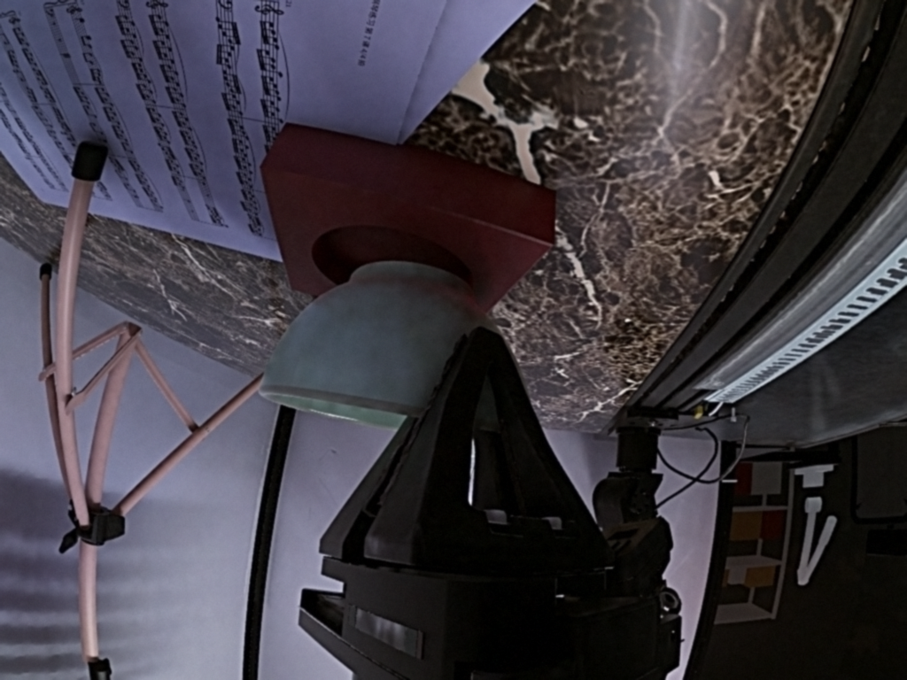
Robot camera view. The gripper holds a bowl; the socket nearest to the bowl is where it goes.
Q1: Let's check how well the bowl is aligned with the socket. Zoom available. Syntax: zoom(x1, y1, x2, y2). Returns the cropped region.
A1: zoom(240, 80, 650, 490)
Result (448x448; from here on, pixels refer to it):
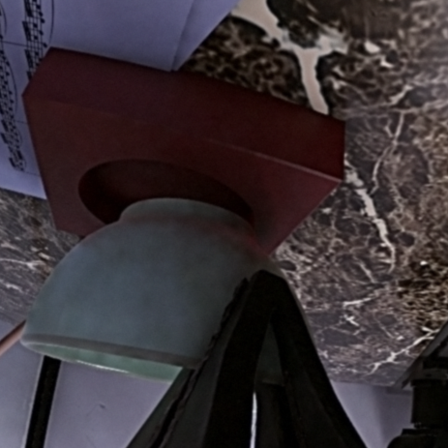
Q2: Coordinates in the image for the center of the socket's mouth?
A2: (165, 212)
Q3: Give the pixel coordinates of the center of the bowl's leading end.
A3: (187, 228)
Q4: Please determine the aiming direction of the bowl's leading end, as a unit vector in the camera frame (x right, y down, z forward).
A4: [0.12, -0.95, 0.28]
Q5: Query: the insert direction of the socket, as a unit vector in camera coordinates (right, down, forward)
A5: [0.16, -0.93, 0.33]
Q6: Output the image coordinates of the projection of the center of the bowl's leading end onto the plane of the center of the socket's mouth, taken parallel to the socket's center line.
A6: (189, 222)
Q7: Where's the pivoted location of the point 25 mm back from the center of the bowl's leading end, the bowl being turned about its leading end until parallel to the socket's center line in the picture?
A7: (175, 283)
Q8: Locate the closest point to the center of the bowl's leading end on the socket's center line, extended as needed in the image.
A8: (163, 218)
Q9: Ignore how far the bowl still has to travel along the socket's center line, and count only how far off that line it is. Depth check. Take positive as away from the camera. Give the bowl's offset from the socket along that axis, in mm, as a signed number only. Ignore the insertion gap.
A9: +3.9
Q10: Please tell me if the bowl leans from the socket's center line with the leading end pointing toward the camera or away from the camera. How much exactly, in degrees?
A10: 2.6° toward
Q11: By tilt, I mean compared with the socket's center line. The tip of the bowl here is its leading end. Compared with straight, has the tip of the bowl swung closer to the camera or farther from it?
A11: closer
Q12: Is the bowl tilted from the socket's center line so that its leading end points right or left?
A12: left
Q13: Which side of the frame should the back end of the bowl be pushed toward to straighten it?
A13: Left
